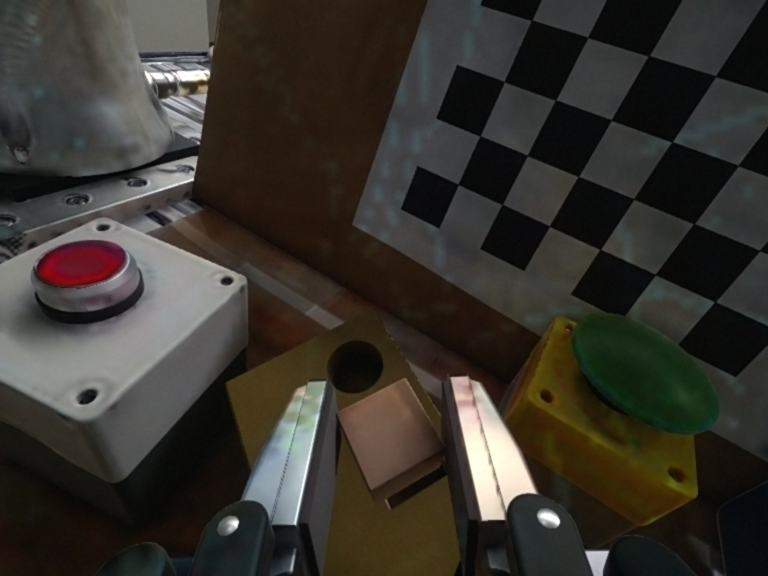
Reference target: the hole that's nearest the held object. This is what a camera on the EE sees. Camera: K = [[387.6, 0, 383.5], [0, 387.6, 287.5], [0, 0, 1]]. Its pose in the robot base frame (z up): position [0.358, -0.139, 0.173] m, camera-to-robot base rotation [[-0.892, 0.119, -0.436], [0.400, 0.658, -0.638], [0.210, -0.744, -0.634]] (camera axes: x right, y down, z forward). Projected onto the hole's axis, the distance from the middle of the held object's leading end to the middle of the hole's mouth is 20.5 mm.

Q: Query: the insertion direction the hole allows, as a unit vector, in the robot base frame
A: [-0.38, -0.08, -0.92]
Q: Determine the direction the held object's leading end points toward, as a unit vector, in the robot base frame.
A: [-0.32, -0.11, -0.94]
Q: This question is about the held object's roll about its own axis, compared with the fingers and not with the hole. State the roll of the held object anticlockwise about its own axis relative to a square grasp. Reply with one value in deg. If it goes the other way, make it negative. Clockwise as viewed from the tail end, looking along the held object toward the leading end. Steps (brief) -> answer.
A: Across its leading end, its midline runs from (358,469) to (422,433)
Square in the fingers, that would run from (355,452) to (426,450)
So it's rolled about 26° anticlockwise
So: +26
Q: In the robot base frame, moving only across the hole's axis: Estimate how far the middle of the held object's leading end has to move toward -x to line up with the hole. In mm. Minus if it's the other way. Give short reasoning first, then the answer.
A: Move to the right ≈ 2.0 mm, along [-0.85, 0.41, 0.32]
Move toward the bottom of the picture ≈ -2.6 mm, along [0.35, 0.91, -0.23]
x: 2.0 × -0.85 + -2.6 × 0.35 = -2.6 mm
So: +2.6
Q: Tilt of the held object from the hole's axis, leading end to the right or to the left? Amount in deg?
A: left, 4°
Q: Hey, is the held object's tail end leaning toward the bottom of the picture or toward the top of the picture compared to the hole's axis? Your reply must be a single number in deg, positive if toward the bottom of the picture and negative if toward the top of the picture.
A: 0
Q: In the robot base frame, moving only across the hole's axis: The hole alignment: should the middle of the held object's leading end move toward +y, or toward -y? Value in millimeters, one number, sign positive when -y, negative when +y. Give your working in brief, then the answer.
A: Move to the right ≈ 2.0 mm, along [-0.85, 0.41, 0.32]
Move toward the bottom of the picture ≈ -2.6 mm, along [0.35, 0.91, -0.23]
y: 2.0 × 0.41 + -2.6 × 0.91 = -1.5 mm
So: +1.5
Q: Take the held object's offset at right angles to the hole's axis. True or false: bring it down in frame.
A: False
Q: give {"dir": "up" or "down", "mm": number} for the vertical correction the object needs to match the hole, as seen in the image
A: {"dir": "up", "mm": 2.6}
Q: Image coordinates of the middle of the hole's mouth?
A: (403,458)
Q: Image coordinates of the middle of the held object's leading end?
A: (391,451)
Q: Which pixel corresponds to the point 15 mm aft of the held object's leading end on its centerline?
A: (389,435)
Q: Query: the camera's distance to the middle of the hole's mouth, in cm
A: 13.6 cm
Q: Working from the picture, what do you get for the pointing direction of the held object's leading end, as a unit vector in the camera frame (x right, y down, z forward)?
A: [0.04, 0.59, 0.81]
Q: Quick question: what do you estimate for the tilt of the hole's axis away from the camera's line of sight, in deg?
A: 13°
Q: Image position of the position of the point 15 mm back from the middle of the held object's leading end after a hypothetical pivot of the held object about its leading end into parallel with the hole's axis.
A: (385,435)
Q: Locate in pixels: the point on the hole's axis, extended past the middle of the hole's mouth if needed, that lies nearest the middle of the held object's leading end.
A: (398,441)
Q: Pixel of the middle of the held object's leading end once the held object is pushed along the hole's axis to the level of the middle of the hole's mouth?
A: (397,467)
